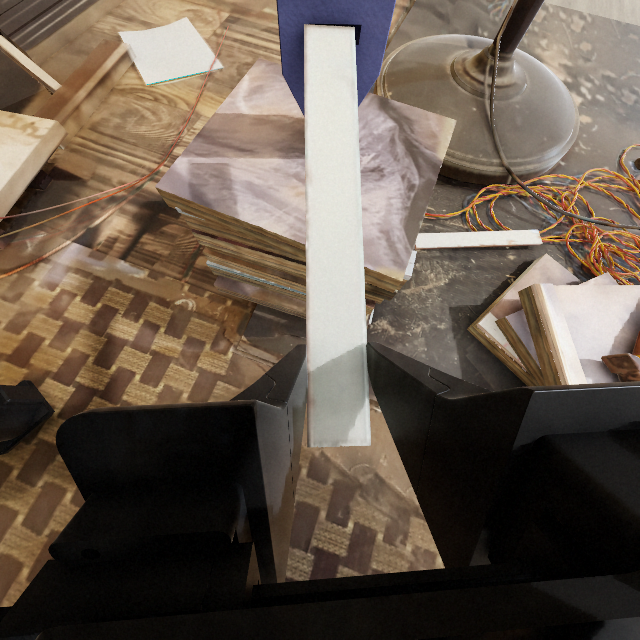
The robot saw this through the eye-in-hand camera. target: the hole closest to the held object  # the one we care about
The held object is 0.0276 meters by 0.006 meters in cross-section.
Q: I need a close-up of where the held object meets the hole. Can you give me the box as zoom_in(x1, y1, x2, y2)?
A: zoom_in(180, 0, 470, 290)
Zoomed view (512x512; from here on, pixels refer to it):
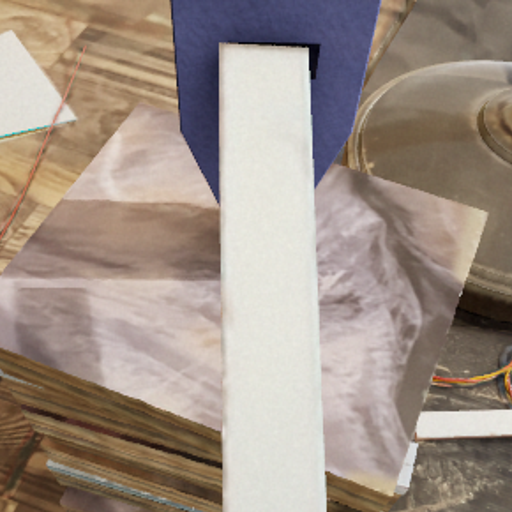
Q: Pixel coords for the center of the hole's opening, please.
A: (273, 61)
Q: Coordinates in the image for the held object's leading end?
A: (262, 57)
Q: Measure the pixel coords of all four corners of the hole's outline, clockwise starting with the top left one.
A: (227, 41), (320, 43), (315, 79), (227, 78)
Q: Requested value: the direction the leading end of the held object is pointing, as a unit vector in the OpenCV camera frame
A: [-0.02, -0.99, 0.12]
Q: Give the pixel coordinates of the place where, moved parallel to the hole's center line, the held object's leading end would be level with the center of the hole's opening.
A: (260, 44)
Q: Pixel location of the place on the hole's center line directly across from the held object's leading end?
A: (275, 74)
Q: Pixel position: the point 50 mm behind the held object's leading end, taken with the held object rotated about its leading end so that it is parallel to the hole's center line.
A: (280, 163)
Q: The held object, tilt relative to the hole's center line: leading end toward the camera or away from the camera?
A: toward
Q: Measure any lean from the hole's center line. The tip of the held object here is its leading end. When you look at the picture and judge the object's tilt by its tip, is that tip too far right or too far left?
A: The tip is too far right.
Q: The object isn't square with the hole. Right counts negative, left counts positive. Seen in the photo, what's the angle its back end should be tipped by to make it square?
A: -7°
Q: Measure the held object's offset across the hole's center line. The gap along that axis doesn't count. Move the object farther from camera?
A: Yes
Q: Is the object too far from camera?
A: No
